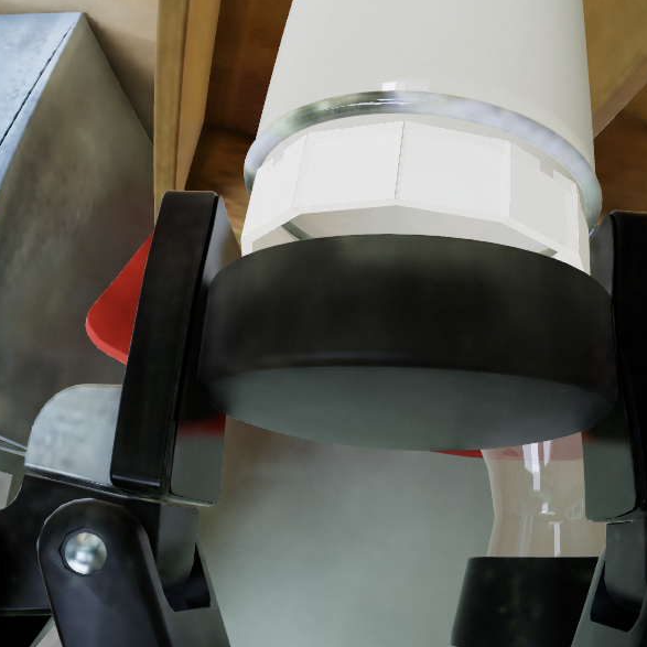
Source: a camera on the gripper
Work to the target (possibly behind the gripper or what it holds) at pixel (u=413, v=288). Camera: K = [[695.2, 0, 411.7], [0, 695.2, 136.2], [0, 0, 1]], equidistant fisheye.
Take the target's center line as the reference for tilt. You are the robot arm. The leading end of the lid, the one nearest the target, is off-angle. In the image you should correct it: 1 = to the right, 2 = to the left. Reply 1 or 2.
1

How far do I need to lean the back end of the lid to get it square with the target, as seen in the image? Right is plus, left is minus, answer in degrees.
-4°

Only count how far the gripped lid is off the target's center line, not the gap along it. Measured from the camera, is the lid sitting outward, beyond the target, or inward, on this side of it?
Outward

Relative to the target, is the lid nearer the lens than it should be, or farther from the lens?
Farther

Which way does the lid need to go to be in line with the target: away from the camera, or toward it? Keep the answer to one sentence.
It needs to go toward the camera.
